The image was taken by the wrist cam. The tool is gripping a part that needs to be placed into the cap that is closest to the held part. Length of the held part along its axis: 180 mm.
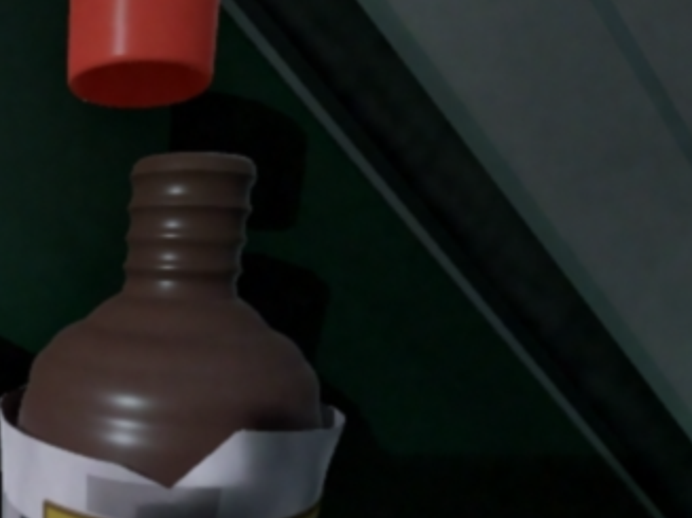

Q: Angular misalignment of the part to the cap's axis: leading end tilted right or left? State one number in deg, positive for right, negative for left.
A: 1.4
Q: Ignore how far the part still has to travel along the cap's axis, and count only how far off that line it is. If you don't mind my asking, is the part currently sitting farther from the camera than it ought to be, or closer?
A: closer
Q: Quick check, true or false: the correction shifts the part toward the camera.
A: False
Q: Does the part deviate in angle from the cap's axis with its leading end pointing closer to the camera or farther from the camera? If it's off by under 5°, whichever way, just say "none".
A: none
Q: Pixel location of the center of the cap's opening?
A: (138, 86)
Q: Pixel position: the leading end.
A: (193, 162)
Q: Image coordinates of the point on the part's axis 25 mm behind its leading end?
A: (177, 300)
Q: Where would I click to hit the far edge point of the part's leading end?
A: (190, 171)
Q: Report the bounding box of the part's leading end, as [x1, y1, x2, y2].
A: [133, 151, 256, 171]
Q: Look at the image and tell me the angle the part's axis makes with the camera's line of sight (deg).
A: 81.8
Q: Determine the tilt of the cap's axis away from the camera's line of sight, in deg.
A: 74.4
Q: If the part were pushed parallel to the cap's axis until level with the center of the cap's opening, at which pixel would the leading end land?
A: (201, 76)
